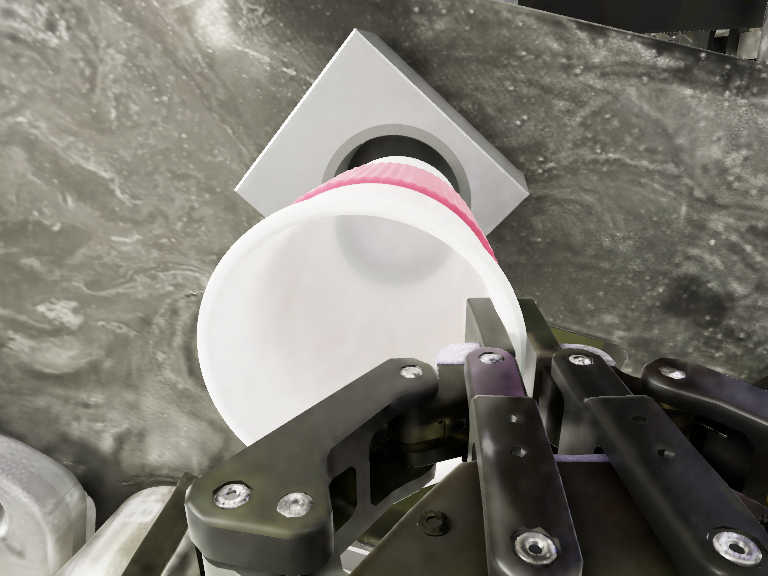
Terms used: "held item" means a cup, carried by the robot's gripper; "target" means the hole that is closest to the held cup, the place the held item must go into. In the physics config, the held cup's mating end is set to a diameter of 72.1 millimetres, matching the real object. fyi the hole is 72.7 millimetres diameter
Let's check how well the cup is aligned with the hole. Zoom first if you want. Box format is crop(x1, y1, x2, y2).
crop(140, 0, 580, 440)
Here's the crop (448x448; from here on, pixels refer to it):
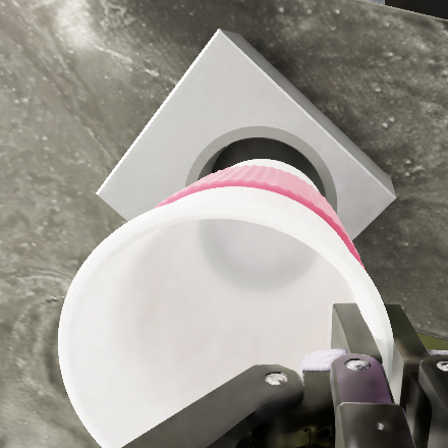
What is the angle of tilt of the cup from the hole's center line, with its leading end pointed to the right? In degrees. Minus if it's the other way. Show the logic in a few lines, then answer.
Leading end at (262, 224)
50 mm back along its center line: (254, 251)
If it were straight, that would be at (245, 253)
The difference has a component of 9.4 px to the right
At about 2.22 px/mm, that's 9.4 / 2.22 = 4.2 mm
Its back end leans asin(4.2 / 50) = 5° that way, so its leading end points to the left
Final answer: -5
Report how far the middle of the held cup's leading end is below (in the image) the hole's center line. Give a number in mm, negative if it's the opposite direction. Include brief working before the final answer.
Leading end at (262, 224), hole at (258, 206)
Gap along the axis ≈ 12.0 mm
Pushed straight in, it lands at (265, 219)
Its miss has a component of 12.2 px toward the bottom of the picture
Scale that way ≈ 1.81 px/mm
Offset = 12.2 / 1.81 = 6.7 mm
Final answer: 6.7
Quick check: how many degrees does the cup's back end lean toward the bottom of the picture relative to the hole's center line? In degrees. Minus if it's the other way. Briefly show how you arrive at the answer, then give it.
Leading end at (262, 224)
50 mm back along its center line: (254, 251)
If it were straight, that would be at (245, 253)
The difference has a component of 2.0 px toward the top of the picture
At about 2.15 px/mm, that's 2.0 / 2.15 = 0.9 mm
Its back end leans asin(0.9 / 50) = 1° that way, so its leading end points toward the bottom of the picture
Final answer: -1
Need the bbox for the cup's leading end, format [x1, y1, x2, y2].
[198, 159, 327, 285]
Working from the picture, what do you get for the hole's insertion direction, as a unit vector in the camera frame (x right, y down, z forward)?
[0.17, -0.37, 0.91]
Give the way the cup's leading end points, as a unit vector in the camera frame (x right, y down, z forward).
[0.09, -0.35, 0.93]
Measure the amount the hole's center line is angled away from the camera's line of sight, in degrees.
16°
